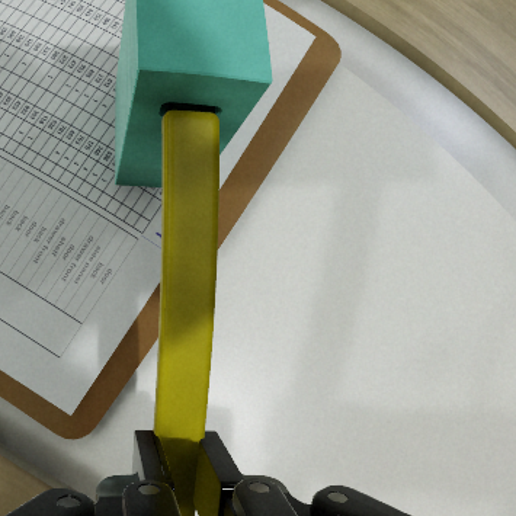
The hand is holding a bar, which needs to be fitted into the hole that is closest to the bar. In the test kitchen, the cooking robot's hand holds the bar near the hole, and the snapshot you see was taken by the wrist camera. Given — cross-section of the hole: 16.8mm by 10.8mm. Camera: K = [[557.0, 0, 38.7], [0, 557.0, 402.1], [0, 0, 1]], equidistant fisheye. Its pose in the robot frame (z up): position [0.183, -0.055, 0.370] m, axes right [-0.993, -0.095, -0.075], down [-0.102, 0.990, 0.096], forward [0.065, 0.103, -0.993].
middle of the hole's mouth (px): x=190, y=111
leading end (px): x=190, y=112
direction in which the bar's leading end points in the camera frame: [-0.01, -0.94, -0.34]
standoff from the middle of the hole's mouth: 1.2 mm
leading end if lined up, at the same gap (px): x=190, y=115
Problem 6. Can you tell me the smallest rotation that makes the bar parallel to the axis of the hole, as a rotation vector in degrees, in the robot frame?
[14, 1, -2]
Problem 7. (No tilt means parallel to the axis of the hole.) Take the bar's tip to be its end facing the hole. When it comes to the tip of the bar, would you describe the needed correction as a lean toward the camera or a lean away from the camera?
Away
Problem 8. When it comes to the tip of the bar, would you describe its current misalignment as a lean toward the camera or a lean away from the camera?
Toward
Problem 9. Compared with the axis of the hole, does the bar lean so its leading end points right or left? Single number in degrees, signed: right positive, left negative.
+1
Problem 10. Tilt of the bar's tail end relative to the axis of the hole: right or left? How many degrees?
left, 1°
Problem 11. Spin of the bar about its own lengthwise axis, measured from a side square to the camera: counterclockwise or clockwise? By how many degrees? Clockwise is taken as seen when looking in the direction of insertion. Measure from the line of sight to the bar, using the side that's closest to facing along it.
clockwise, 10°
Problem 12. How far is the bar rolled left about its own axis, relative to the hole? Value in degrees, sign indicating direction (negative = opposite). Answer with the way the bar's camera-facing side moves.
0
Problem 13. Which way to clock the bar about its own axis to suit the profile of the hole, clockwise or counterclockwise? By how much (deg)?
0°
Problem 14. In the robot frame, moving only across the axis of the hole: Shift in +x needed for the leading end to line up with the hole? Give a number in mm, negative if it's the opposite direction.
-0.4
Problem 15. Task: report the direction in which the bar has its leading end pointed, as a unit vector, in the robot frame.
[0.09, -0.97, 0.24]
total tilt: 14°
